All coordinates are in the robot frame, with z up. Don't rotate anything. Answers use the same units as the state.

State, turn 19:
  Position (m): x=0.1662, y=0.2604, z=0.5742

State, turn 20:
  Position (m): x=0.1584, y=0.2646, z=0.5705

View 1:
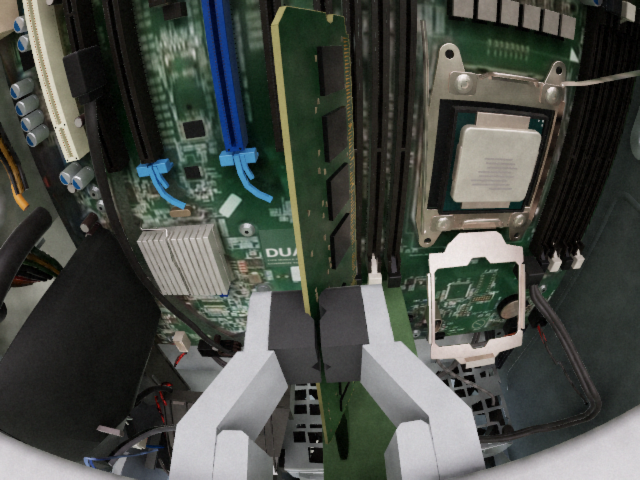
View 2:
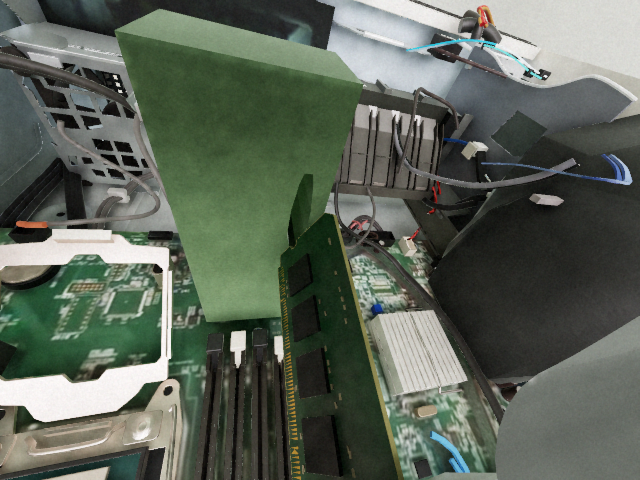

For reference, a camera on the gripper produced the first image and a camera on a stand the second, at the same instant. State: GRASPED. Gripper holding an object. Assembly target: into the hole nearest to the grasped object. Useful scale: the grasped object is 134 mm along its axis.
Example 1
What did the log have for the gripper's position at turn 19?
x=0.1662, y=0.2604, z=0.5742

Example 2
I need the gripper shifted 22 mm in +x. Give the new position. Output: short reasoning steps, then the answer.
Now at x=0.1584, y=0.2646, z=0.5705
Move by x=0.0220, y=0.0000, z=0.0000
x: 0.1584 + 0.0220 = 0.1804
y: 0.2646 + 0.0000 = 0.2646
z: 0.5705 + 0.0000 = 0.5705
=> x=0.1804, y=0.2646, z=0.5705
